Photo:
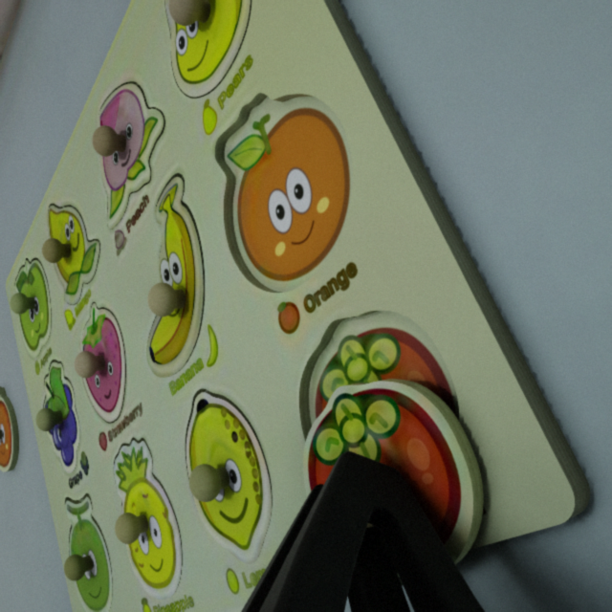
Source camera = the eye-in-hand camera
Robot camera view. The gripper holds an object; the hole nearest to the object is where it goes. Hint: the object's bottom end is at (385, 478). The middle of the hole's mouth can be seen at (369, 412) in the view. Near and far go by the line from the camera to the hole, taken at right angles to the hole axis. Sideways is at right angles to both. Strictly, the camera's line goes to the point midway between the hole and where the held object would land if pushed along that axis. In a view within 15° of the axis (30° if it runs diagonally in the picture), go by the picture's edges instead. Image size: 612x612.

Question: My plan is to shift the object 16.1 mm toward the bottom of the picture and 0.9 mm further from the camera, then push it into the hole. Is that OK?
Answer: Not yet. That move goes the wrong way. Shift the object 16.1 mm toward the top of the picture and 0.9 mm further from the camera. Then push it straight in.
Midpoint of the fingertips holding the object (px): (354, 478)
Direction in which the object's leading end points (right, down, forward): [0.74, -0.05, 0.67]
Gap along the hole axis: 2.1 mm
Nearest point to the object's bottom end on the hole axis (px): (363, 413)
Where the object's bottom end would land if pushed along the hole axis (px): (391, 476)
